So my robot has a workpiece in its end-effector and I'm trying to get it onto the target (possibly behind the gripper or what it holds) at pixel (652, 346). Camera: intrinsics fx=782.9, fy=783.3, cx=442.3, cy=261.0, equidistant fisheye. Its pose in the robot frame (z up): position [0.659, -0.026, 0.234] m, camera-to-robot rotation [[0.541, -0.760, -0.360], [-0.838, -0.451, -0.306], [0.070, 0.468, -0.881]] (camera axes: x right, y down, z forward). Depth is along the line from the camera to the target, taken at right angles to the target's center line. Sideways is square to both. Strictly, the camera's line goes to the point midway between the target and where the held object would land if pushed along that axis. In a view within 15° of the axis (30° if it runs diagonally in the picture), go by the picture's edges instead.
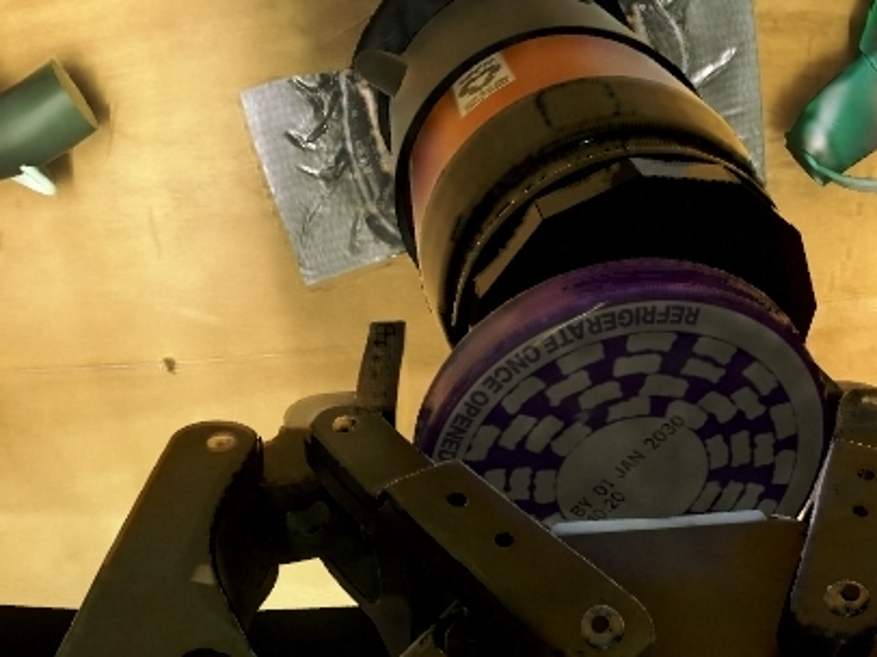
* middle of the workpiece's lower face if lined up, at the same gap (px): (669, 379)
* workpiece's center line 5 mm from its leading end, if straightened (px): (630, 470)

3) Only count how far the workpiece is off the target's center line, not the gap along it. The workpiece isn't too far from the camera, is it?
Yes, it is.
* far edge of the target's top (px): (697, 460)
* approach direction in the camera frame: [-0.07, -0.47, 0.88]

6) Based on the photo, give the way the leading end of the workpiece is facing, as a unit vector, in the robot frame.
[-0.04, -0.09, -1.00]
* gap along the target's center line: 9.0 mm

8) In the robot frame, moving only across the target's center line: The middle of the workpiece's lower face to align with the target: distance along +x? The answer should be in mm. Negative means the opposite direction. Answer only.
14.5

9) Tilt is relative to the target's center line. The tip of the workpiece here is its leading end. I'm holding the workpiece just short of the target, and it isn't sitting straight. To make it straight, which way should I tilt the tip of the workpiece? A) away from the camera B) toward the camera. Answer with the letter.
B

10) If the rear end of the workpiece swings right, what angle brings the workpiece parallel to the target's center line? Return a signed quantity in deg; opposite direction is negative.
0

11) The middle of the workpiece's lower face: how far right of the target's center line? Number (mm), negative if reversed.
-11.2

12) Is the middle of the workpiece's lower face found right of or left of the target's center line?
left
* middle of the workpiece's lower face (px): (622, 449)

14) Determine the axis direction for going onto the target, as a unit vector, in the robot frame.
[0.00, 0.00, -1.00]
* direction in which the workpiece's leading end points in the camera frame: [-0.02, -0.39, 0.92]
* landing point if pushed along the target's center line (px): (608, 414)

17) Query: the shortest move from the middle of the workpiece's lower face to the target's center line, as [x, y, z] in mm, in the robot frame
[14.5, 2.6, 0.0]
